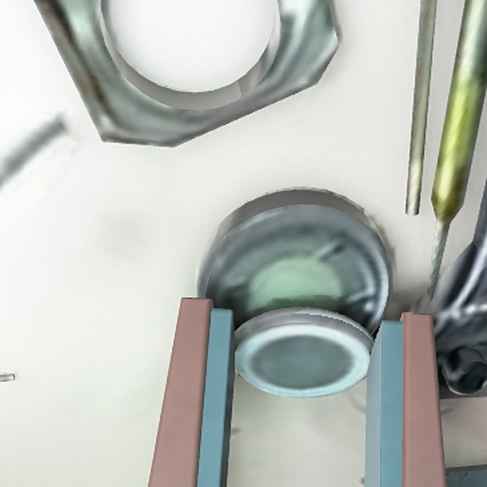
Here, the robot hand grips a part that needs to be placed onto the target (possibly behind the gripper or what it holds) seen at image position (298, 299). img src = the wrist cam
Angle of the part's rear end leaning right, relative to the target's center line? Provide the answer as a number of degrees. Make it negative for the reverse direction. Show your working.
Leading end at (303, 347)
10 mm back along its center line: (301, 399)
If it were straight, that would be at (313, 387)
The difference has a component of 14.8 px left
At about 6.39 px/mm, that's 14.8 / 6.39 = 2.3 mm
Its rear end leans asin(2.3 / 10) = 13° that way, so its leading end points right
Answer: -13

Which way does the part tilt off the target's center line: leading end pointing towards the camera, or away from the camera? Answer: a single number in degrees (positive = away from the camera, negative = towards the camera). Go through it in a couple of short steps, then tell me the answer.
If it were straight, the part would be seen about 40° from end-on
It's seen about 55° from end-on
Its rear end leans 55 - 40 = 15° away from the camera, so its leading end points towards the camera
Answer: -15

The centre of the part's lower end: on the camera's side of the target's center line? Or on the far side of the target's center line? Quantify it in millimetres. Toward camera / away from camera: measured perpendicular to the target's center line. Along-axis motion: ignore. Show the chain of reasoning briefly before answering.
Leading end at (303, 347), target at (298, 299)
Gap along the axis ≈ 4.6 mm
Pushed straight on, it lands at (298, 330)
Its miss has a component of 30.9 px away from the camera
Scale that way ≈ 4.79 px/mm
Offset = 30.9 / 4.79 = 6.5 mm
Answer: Far side, 6.5 mm
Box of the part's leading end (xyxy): [229, 303, 376, 386]
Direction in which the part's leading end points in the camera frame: [-0.02, -0.84, 0.54]
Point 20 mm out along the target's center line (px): (319, 378)
